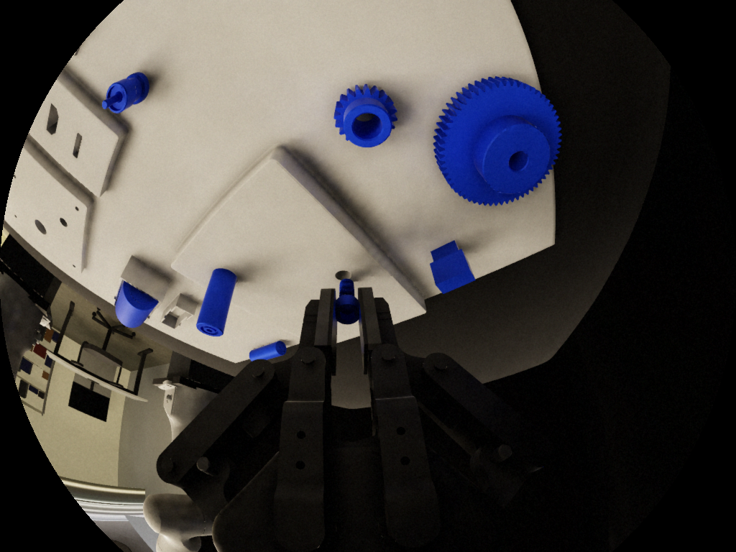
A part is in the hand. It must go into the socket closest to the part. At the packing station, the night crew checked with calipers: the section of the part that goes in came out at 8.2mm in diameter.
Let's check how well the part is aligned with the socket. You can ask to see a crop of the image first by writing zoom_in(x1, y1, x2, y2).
zoom_in(300, 250, 400, 350)
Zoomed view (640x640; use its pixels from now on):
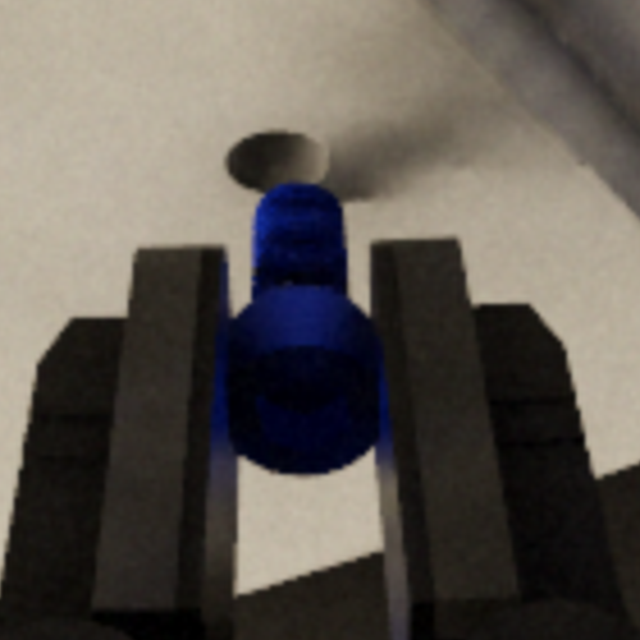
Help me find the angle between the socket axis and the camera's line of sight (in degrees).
52°
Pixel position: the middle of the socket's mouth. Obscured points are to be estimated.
(277, 164)
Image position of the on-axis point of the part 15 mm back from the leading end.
(301, 313)
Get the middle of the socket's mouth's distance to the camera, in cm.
14.5 cm
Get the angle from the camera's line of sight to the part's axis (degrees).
31°
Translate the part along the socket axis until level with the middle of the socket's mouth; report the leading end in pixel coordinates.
(298, 186)
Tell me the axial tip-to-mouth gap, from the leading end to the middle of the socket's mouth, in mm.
3.6 mm
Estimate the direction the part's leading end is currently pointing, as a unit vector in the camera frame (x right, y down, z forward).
[-0.08, -0.49, 0.87]
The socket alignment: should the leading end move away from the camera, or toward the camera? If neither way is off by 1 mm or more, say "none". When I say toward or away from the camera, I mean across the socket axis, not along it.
Toward
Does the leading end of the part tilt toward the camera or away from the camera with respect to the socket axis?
Away
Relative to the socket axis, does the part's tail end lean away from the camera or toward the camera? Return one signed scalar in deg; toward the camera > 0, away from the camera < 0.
23
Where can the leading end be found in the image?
(299, 218)
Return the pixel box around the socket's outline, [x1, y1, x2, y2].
[227, 132, 327, 194]
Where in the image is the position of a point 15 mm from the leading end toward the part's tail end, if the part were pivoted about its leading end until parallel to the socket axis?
(303, 362)
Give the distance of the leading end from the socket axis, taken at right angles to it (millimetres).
3.8 mm
